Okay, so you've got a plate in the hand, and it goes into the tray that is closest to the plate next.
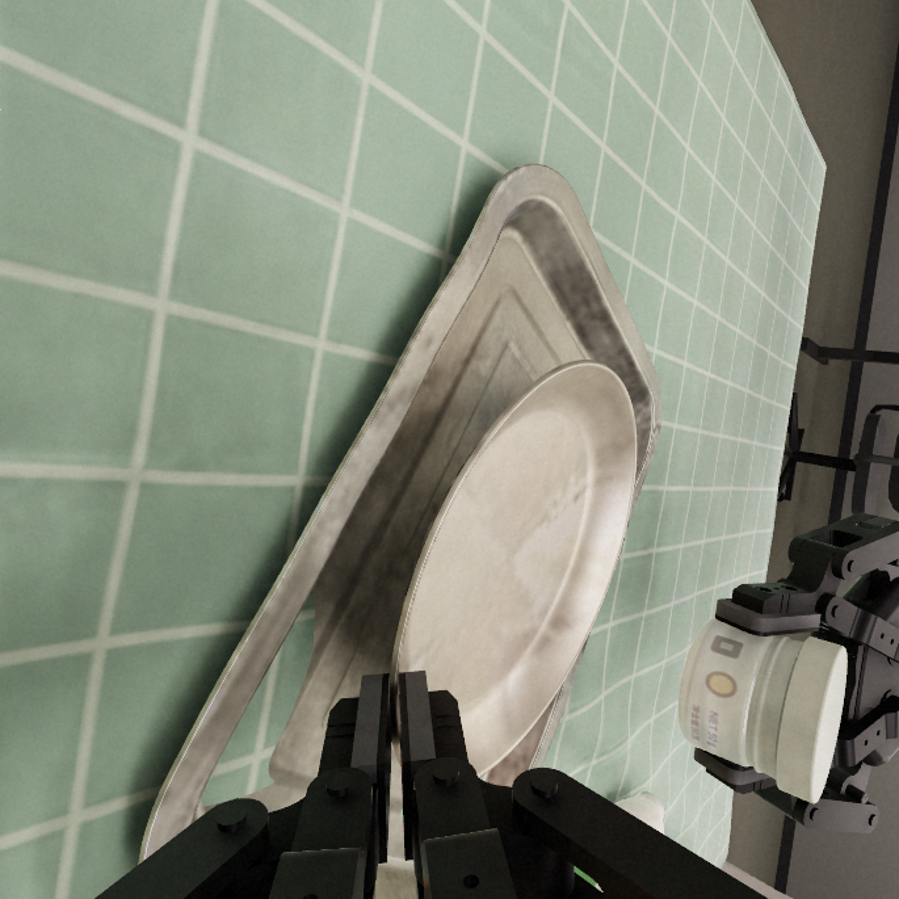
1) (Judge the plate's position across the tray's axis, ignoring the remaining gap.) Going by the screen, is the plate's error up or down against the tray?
The error is up on the screen.

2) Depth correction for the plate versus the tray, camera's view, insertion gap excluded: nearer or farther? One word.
farther

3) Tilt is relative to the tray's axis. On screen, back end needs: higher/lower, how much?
Higher, 7°

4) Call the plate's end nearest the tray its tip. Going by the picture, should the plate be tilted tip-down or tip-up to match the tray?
tip-down

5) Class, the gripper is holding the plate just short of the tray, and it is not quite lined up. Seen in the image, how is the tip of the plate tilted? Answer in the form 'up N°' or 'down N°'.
up 7°

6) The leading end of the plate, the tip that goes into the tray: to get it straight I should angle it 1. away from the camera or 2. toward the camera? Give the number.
1

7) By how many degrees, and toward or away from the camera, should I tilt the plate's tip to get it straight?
5 degrees, away from the camera.
